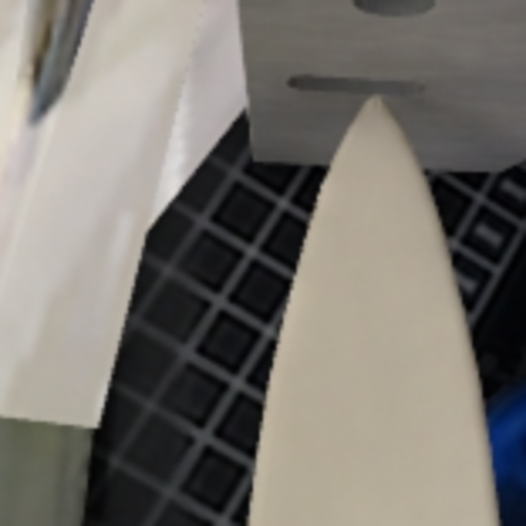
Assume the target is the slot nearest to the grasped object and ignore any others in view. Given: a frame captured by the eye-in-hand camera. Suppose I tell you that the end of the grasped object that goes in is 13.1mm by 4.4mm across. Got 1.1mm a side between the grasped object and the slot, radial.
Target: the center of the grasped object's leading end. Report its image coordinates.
(376, 97)
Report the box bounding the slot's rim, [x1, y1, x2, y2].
[287, 75, 425, 96]
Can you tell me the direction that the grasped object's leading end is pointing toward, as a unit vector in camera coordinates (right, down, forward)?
[-0.02, -0.92, 0.38]
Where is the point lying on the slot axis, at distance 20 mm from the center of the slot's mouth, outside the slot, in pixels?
(351, 267)
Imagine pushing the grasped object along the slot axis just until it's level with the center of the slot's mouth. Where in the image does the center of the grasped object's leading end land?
(376, 83)
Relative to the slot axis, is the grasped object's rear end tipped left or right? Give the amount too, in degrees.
0.8° right
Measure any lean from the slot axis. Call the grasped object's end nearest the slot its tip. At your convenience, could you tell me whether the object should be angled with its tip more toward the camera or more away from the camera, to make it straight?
Toward
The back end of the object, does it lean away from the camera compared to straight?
No
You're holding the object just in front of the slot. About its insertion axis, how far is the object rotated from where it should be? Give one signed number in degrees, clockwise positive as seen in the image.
-8.0°
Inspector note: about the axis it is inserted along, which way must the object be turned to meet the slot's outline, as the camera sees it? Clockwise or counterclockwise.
clockwise
